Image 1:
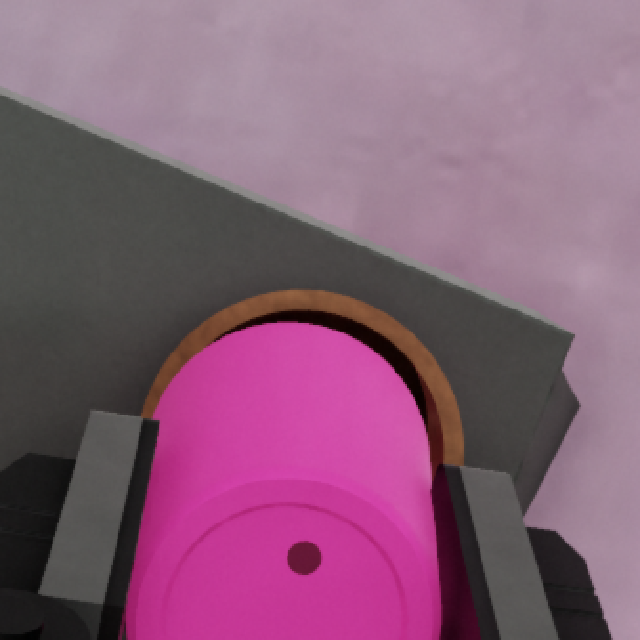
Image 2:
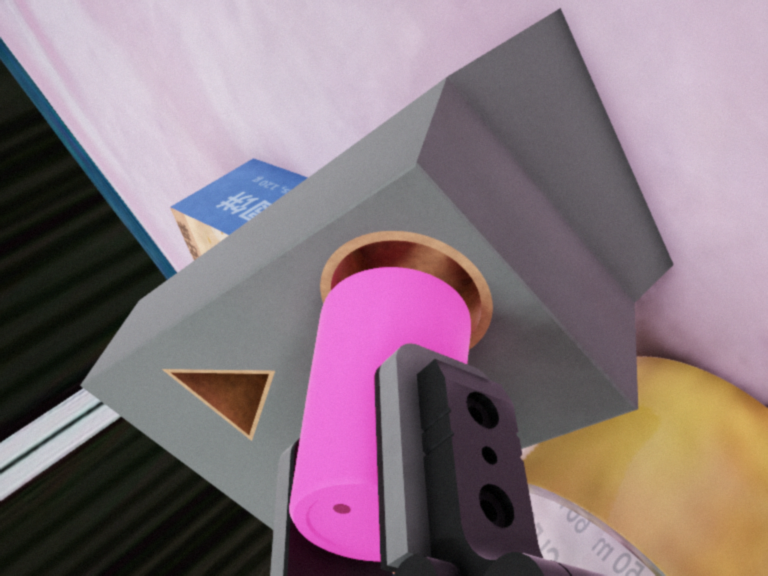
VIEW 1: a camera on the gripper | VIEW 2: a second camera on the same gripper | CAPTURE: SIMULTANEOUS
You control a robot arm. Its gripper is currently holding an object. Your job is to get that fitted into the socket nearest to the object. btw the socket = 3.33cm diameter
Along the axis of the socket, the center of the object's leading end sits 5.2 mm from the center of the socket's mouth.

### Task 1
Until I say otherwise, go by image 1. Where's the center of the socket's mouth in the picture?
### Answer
x=301, y=453

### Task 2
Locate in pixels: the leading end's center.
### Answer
x=287, y=459

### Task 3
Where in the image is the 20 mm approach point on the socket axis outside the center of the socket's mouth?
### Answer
x=304, y=486

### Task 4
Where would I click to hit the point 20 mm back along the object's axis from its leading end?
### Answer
x=290, y=520

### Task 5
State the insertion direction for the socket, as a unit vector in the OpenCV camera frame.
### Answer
[-0.07, 0.06, 1.00]

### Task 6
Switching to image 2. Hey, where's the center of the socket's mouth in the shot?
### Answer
x=404, y=301

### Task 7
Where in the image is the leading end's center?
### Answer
x=395, y=322

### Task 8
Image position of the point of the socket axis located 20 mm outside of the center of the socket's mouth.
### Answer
x=384, y=368

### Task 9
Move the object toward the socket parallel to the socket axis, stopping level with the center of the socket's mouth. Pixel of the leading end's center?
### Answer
x=400, y=306

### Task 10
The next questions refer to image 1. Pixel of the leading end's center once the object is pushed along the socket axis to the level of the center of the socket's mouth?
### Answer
x=287, y=451

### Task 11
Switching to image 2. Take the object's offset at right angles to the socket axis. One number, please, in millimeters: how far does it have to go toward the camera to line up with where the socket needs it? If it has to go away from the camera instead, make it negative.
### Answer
+1.6 mm

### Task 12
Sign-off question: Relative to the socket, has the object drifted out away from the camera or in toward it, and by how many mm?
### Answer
Out away from the camera, 1.6 mm

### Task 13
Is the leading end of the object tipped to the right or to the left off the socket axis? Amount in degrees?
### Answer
8° left

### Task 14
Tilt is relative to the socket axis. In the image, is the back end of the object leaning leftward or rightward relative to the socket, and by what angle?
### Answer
Rightward, 8°

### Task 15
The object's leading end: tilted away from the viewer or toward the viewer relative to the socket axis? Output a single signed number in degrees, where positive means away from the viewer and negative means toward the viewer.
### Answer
-1

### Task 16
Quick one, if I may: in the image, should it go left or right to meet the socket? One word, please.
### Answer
right

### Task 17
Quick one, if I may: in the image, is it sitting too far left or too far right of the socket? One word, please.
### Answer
left
